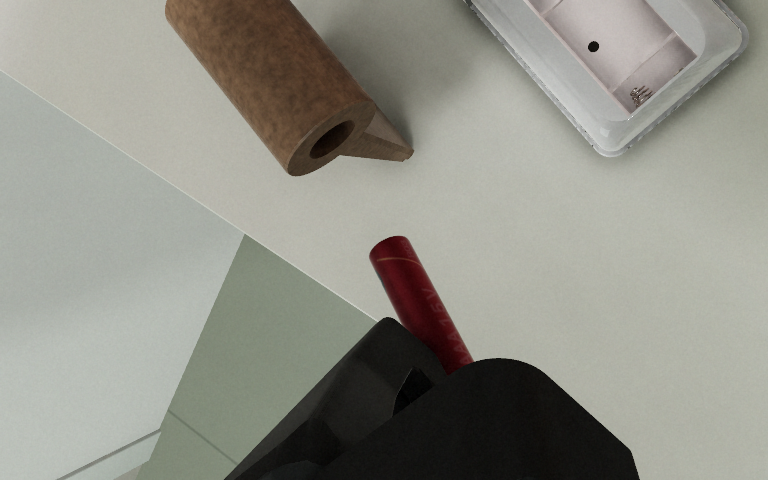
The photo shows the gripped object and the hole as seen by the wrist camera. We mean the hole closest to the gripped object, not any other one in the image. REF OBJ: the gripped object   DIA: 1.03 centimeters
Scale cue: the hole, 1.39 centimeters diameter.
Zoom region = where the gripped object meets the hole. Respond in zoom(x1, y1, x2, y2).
zoom(240, 40, 560, 360)
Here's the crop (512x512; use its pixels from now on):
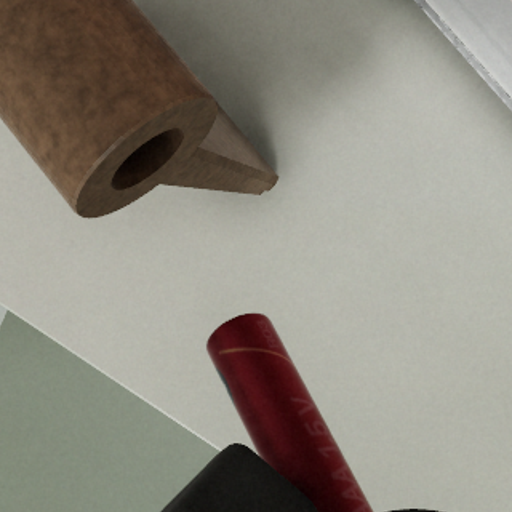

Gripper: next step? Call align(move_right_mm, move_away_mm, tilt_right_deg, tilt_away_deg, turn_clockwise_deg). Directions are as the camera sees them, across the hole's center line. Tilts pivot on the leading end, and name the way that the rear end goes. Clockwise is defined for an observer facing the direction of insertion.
align(5.5, 6.4, 10, 18, 0)

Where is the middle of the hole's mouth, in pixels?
(147, 159)

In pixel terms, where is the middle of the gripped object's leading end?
(233, 326)

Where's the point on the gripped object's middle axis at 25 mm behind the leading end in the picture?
(310, 474)

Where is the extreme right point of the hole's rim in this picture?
(183, 130)

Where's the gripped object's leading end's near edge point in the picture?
(224, 312)

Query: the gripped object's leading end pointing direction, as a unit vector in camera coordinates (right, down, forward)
[-0.41, -0.78, 0.47]

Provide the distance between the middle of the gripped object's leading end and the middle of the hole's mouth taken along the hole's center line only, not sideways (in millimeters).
29.4 mm

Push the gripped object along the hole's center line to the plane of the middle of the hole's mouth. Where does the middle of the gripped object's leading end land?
(110, 172)
